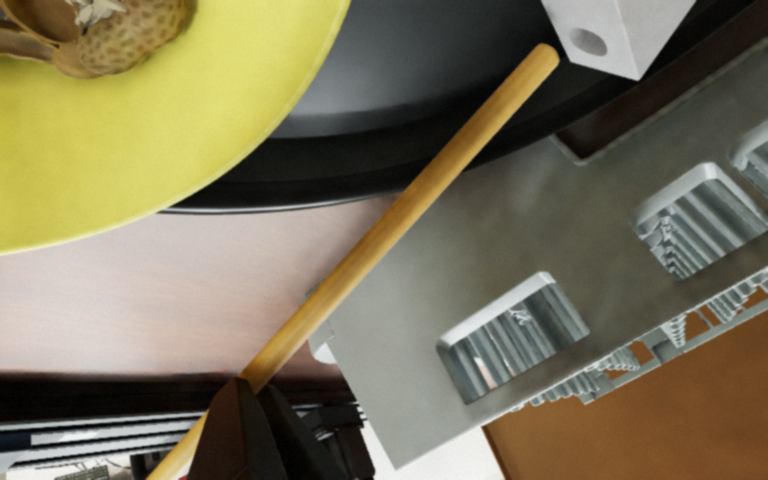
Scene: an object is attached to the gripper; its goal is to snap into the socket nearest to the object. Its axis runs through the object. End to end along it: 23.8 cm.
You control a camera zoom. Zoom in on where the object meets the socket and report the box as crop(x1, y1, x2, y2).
crop(460, 0, 640, 180)
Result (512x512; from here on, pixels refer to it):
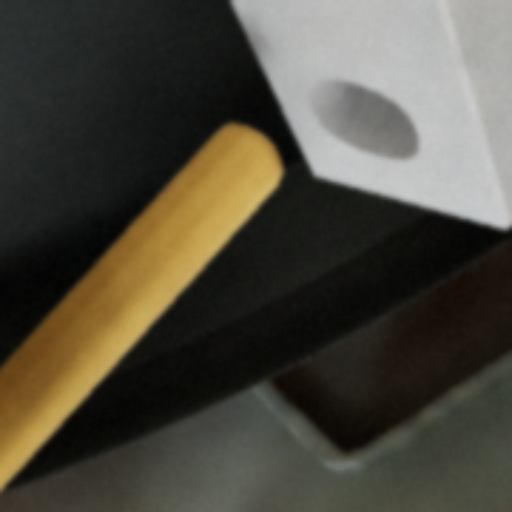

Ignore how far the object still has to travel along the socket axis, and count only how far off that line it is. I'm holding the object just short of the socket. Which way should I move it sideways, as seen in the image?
Right.

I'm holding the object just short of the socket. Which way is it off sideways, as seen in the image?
Left.

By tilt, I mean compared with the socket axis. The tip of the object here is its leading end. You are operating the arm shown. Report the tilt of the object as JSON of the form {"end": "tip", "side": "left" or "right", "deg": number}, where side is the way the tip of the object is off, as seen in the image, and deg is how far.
{"end": "tip", "side": "right", "deg": 8.7}

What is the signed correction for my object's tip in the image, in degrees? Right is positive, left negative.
-8.7°
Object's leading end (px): (258, 146)
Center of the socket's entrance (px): (362, 119)
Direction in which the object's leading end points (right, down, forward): [0.67, -0.73, -0.12]
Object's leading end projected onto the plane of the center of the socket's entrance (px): (299, 86)
